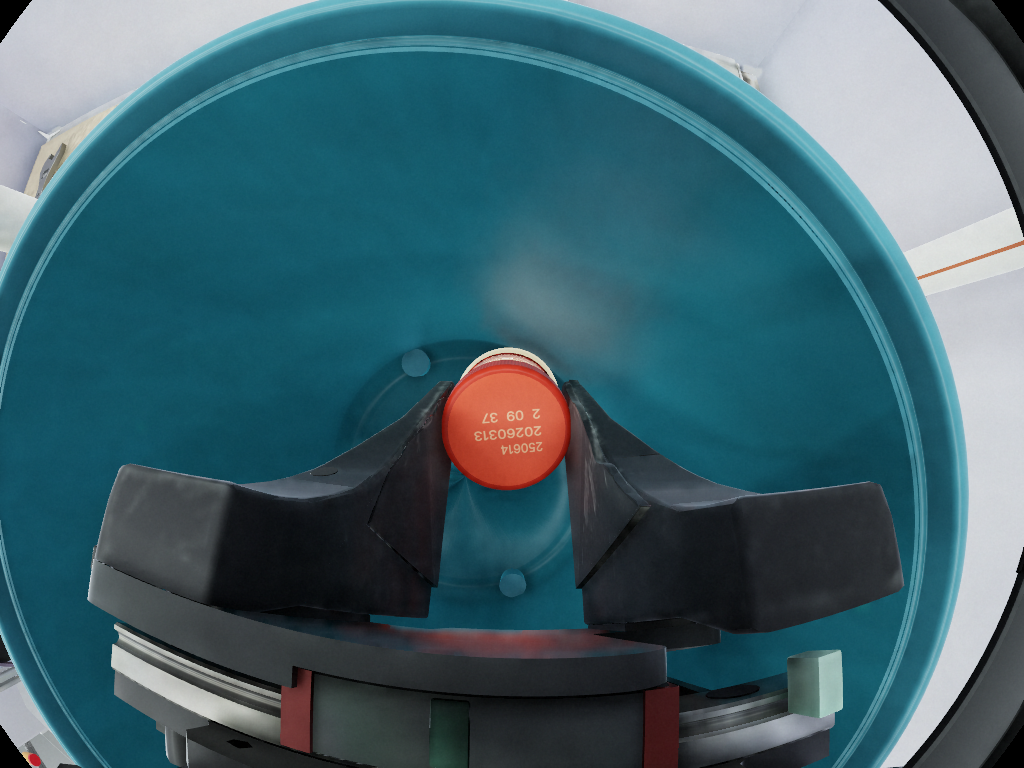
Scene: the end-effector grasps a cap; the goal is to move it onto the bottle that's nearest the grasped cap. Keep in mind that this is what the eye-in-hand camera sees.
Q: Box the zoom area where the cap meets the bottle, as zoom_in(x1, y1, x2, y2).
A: zoom_in(400, 320, 600, 520)
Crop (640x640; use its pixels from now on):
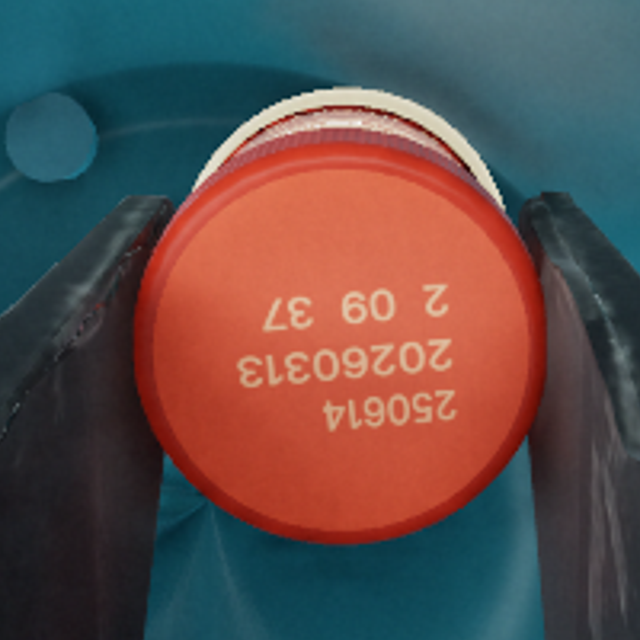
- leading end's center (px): (340, 324)
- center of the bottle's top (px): (342, 263)
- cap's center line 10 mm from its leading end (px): (341, 351)
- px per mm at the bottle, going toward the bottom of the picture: 8.4
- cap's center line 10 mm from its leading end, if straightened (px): (340, 329)
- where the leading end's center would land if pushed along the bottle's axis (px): (342, 313)
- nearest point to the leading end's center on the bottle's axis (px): (341, 264)
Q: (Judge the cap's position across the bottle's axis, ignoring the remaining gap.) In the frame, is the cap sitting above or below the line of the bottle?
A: Below
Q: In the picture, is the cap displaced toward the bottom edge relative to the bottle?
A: Yes
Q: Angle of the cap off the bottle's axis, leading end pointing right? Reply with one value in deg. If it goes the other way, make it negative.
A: -0.5
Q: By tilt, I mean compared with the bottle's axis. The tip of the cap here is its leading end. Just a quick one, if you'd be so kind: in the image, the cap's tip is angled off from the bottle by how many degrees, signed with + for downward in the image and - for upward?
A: -11.8°
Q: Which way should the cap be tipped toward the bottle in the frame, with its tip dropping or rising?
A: dropping
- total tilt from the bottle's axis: 11.9°
